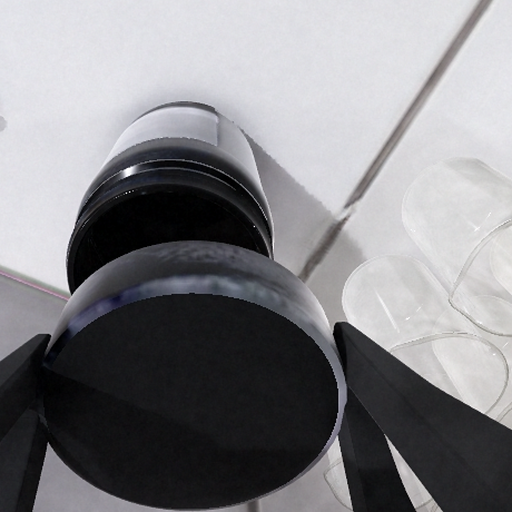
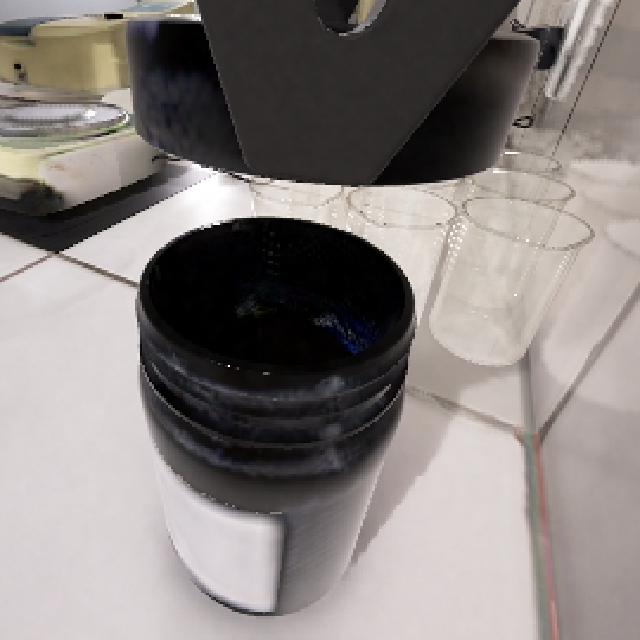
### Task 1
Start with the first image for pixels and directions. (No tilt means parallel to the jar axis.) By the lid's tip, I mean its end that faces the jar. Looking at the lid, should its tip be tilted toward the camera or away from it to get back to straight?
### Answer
away
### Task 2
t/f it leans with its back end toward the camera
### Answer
false
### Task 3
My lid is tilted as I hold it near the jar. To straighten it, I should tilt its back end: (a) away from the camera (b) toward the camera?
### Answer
b
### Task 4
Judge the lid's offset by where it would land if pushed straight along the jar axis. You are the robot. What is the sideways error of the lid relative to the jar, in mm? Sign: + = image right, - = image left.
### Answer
+7.8 mm
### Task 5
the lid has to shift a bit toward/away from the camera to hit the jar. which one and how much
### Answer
toward, 4.5 mm
